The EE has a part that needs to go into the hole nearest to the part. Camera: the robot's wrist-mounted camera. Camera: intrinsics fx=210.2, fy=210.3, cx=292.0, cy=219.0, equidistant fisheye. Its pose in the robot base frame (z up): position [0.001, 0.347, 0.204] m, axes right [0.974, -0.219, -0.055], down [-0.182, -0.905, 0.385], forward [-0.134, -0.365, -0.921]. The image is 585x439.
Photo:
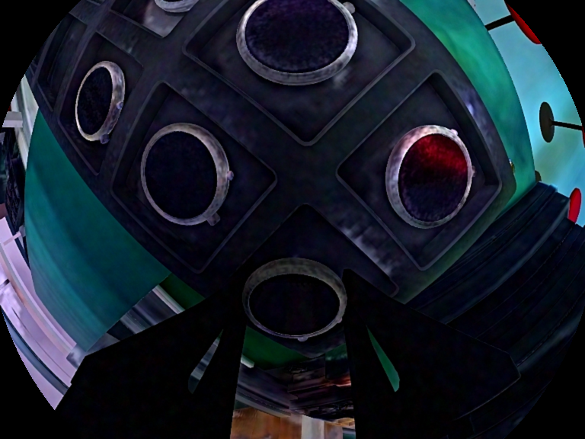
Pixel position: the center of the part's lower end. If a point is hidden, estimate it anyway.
(294, 297)
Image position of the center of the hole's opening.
(310, 294)
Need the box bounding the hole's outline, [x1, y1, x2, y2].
[217, 199, 401, 346]
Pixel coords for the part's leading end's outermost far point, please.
(294, 327)
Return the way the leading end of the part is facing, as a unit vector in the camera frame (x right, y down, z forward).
[0.04, -0.37, 0.93]
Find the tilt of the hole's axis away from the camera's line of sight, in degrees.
43 degrees
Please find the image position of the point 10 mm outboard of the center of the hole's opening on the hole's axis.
(310, 310)
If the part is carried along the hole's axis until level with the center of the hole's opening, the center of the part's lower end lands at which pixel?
(294, 294)
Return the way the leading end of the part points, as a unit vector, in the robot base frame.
[-0.02, -0.01, -1.00]
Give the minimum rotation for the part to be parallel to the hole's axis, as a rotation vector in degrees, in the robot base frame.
[0, -1, 0]
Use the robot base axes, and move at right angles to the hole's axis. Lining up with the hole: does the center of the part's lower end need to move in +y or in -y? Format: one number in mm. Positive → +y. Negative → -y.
-1.6
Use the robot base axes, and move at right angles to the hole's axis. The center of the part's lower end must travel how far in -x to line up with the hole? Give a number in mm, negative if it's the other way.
-6.9
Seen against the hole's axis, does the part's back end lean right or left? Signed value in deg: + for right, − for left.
1
